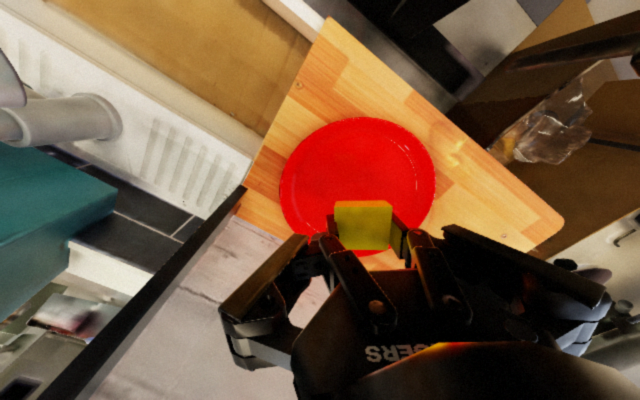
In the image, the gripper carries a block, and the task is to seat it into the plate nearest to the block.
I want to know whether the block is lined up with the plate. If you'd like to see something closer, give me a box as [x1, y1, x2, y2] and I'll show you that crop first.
[210, 0, 530, 320]
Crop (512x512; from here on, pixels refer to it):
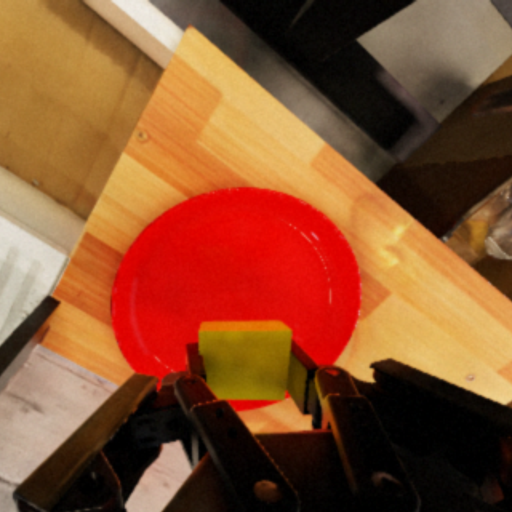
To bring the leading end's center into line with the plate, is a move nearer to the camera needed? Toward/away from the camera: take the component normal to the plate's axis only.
no
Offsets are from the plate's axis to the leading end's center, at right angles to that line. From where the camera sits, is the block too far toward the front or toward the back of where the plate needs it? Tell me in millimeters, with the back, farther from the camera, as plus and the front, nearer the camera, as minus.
-14.4 mm
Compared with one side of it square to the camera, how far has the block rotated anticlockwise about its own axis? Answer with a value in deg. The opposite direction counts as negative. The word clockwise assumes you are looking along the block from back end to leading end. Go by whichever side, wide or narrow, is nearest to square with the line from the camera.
-6
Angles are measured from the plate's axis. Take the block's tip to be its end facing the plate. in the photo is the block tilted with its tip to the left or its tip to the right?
right
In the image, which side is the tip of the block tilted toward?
Right
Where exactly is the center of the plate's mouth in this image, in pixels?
(233, 319)
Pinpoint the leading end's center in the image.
(240, 351)
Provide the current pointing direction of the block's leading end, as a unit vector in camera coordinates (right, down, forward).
[0.12, -0.47, 0.87]
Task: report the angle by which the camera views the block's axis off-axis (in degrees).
34
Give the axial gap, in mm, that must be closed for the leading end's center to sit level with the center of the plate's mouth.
Hard to tell from this far: probably 56 to 81 mm. A closer look would help.
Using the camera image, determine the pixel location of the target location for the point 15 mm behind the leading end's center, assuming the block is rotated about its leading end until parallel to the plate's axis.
(244, 368)
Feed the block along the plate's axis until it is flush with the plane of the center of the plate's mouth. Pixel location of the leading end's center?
(226, 303)
